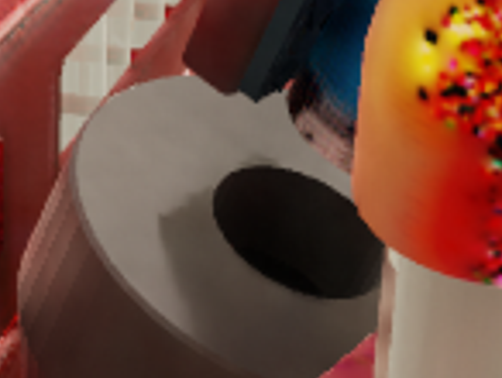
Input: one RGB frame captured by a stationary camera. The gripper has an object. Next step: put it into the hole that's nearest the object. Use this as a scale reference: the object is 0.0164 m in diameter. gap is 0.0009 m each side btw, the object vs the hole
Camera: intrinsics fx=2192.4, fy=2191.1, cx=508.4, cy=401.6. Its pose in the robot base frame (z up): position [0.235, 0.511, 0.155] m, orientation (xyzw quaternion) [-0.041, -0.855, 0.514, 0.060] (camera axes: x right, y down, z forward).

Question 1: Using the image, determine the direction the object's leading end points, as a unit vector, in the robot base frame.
[0.39, -0.22, -0.89]

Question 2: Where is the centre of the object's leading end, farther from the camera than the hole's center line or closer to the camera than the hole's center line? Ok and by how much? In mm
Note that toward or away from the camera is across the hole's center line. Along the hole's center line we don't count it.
1.8 mm farther

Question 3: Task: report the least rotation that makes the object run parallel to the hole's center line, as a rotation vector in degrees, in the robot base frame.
[-3, 1, -1]

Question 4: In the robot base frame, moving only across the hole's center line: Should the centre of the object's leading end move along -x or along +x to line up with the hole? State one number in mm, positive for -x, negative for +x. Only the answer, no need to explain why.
-1.3

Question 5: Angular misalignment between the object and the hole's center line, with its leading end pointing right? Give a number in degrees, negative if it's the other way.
-1

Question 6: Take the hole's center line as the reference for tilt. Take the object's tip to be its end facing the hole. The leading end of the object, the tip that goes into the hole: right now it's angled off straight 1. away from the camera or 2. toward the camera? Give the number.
2

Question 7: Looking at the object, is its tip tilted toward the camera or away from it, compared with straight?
toward

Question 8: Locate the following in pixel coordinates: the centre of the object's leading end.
(364, 134)

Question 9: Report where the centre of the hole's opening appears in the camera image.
(301, 231)

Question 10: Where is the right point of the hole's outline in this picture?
(384, 277)

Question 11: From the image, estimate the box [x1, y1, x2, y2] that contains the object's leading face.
[285, 77, 442, 192]

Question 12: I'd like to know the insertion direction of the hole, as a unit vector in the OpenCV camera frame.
[-0.45, 0.67, 0.60]

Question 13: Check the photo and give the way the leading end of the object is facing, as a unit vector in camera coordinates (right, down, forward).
[-0.47, 0.69, 0.55]

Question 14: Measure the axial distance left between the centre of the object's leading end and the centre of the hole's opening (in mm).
12.1

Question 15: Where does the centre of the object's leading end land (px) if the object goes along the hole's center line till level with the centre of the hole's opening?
(314, 225)
